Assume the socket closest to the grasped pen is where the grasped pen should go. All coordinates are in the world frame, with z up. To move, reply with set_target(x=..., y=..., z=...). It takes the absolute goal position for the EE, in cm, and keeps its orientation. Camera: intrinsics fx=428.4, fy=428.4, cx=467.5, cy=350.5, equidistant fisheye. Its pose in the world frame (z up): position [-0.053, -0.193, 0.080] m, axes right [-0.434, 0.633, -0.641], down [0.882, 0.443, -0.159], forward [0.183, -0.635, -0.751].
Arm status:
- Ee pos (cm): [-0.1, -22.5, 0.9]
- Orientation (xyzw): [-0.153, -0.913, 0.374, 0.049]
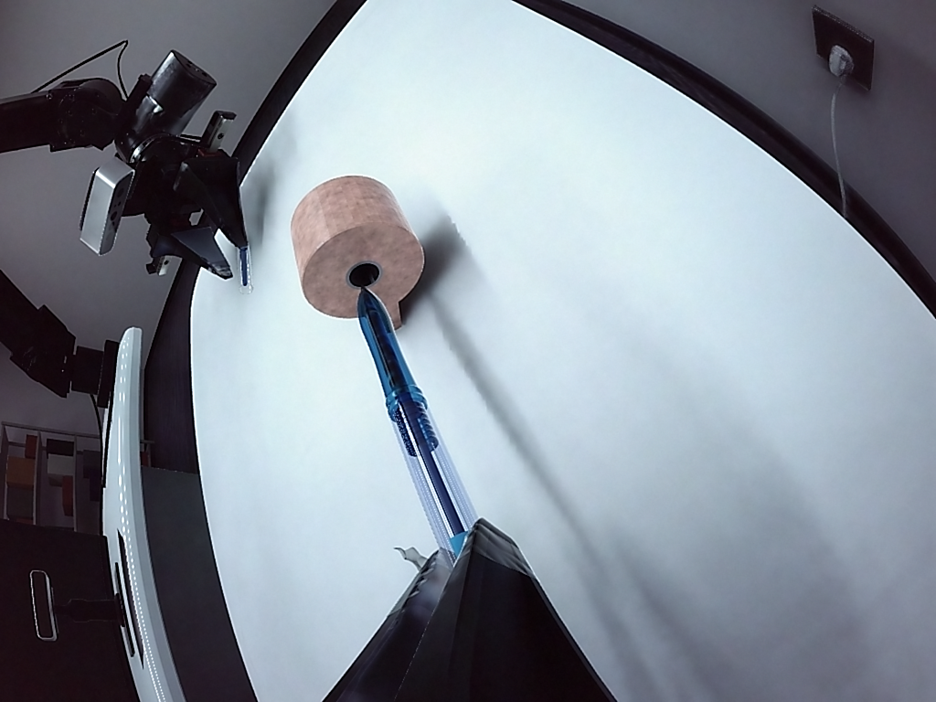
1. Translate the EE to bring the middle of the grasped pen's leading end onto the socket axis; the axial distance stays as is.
set_target(x=-0.3, y=-22.4, z=0.9)
